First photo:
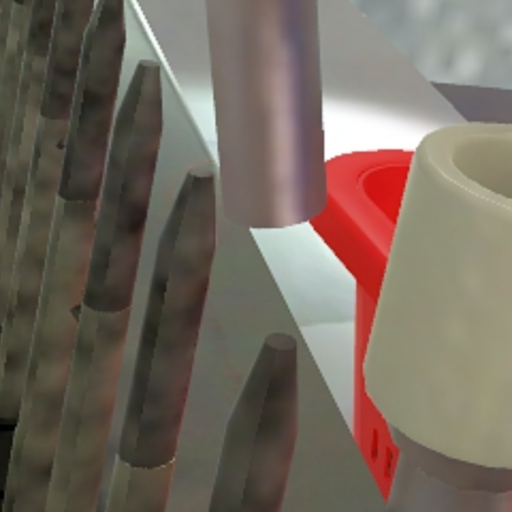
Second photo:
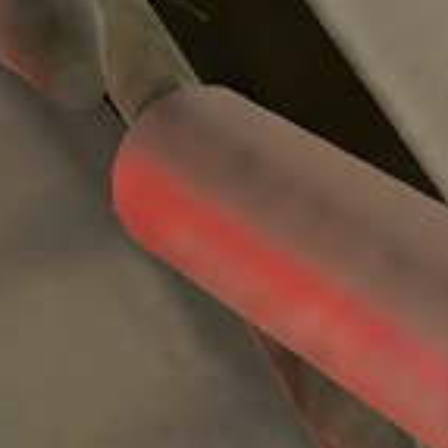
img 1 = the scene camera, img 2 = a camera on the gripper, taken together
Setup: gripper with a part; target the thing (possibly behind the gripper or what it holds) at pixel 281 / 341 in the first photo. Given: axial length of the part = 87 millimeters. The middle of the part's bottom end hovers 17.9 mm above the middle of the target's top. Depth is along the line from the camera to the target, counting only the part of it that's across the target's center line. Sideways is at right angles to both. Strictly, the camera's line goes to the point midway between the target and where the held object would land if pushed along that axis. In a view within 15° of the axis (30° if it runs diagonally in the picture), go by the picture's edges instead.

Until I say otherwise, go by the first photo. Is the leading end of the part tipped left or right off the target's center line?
right
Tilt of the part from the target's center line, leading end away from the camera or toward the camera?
away
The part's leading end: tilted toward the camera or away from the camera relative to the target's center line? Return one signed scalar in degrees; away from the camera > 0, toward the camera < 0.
3.4
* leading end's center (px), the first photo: (275, 205)
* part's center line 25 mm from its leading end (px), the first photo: (262, 7)
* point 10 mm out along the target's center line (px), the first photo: (296, 269)
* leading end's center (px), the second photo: (193, 171)
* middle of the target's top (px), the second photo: (79, 85)
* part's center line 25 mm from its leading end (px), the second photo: (387, 290)
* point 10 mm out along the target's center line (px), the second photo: (109, 140)
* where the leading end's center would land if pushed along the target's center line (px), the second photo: (131, 70)
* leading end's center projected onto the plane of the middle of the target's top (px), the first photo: (248, 335)
